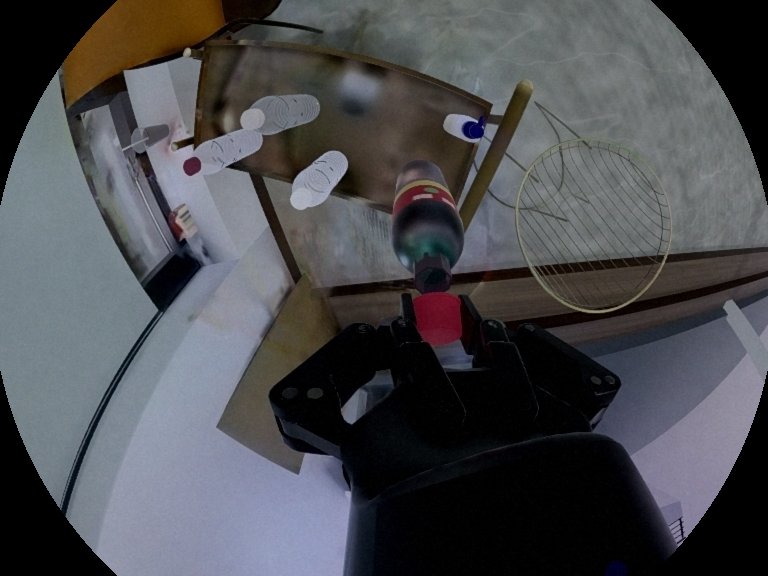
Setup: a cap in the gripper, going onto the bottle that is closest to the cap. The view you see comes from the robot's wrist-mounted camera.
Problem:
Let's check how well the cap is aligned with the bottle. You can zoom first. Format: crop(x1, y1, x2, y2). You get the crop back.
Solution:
crop(360, 240, 470, 350)
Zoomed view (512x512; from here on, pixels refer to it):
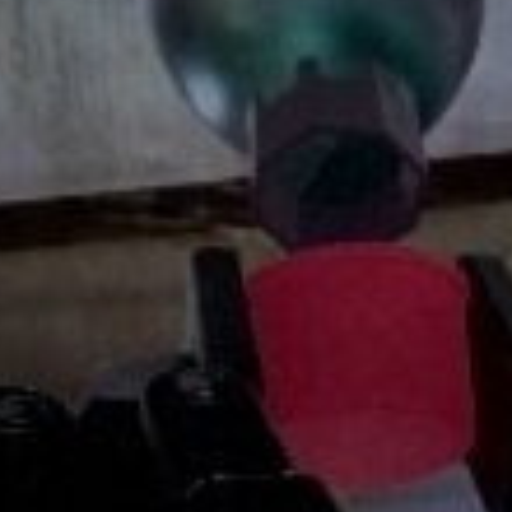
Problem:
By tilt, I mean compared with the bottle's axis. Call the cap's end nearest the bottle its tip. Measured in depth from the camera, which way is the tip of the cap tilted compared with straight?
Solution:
Toward the camera
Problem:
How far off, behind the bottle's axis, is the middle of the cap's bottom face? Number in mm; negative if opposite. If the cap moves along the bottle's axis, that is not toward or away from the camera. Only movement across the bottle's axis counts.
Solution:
4.9
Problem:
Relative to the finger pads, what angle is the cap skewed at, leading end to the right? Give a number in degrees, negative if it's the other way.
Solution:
0
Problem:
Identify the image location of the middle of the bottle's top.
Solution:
[337, 197]
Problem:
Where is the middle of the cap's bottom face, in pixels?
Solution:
[349, 306]
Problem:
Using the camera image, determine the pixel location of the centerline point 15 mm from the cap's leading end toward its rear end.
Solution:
[356, 410]
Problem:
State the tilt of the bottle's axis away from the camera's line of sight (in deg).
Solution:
39
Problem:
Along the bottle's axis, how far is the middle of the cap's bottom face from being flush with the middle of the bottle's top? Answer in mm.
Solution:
17.1 mm
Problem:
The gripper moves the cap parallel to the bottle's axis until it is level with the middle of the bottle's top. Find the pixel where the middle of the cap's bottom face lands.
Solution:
[340, 224]
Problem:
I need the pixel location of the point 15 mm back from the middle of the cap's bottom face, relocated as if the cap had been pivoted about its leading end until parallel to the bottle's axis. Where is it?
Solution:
[357, 390]
